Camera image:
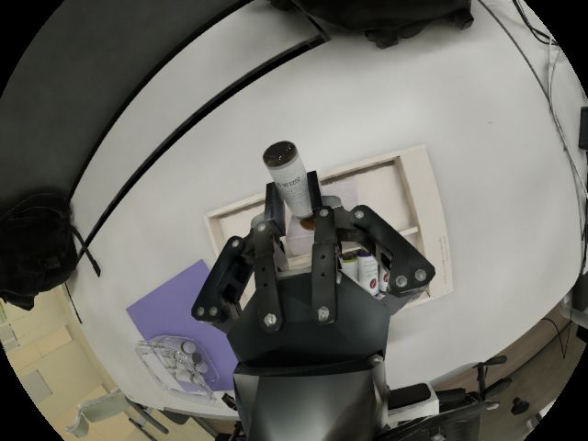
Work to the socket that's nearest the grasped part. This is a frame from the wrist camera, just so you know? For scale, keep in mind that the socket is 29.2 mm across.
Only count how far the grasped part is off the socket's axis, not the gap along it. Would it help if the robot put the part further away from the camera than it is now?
No

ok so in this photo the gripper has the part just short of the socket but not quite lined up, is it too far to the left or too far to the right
too far to the left

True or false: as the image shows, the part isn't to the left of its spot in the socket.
False

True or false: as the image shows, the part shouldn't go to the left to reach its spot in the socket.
True

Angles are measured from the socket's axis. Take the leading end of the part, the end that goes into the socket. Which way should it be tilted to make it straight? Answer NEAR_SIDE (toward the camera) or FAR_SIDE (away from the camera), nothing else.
NEAR_SIDE

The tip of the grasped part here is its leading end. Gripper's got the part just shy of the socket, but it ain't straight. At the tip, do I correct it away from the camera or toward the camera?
Toward

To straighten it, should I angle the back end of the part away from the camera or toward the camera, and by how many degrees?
Away from the camera, 13 degrees
